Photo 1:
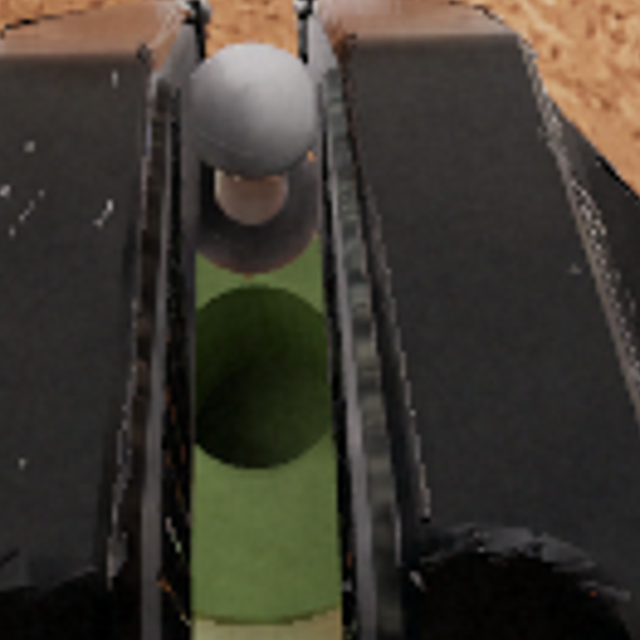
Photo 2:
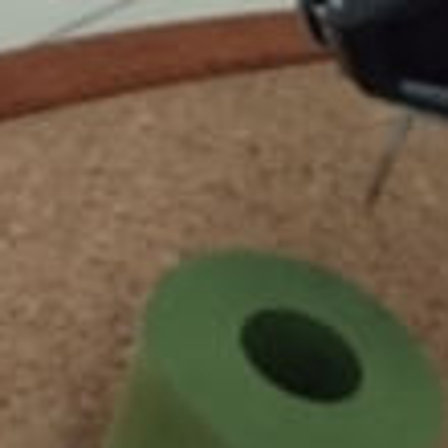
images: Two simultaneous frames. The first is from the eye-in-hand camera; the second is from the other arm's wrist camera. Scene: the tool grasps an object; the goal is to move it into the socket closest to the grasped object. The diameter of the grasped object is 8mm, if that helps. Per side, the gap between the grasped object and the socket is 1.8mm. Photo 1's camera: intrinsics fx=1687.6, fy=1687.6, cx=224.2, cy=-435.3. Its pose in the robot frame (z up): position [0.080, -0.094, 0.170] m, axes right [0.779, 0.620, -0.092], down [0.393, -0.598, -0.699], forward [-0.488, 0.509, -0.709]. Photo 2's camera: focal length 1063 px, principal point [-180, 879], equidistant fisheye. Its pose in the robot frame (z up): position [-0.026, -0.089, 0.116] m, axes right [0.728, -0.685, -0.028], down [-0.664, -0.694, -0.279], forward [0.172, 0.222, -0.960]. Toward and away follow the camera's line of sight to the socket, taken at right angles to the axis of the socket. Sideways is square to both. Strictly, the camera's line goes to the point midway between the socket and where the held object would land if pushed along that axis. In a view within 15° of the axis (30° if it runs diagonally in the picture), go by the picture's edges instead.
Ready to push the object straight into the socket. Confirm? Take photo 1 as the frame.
No. Tilt the object's top 5° left and 3° farther from the camera, pivoting on its leading end. Then slide it straight in.
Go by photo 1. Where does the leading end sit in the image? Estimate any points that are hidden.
[248, 280]
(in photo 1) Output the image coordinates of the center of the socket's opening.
[256, 374]
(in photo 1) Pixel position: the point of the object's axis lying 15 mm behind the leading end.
[251, 175]
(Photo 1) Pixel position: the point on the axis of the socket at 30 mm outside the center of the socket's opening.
[212, 173]
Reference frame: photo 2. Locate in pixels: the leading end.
[364, 216]
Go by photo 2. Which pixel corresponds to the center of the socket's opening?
[302, 354]
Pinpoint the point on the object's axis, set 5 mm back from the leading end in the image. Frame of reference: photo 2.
[386, 166]
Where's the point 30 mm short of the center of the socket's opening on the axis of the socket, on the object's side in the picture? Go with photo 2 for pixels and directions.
[426, 80]
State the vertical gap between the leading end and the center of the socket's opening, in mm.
15.9
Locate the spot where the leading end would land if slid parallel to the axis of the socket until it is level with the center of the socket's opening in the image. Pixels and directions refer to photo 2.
[303, 348]
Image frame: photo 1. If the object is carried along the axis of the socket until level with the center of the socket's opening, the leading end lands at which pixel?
[267, 376]
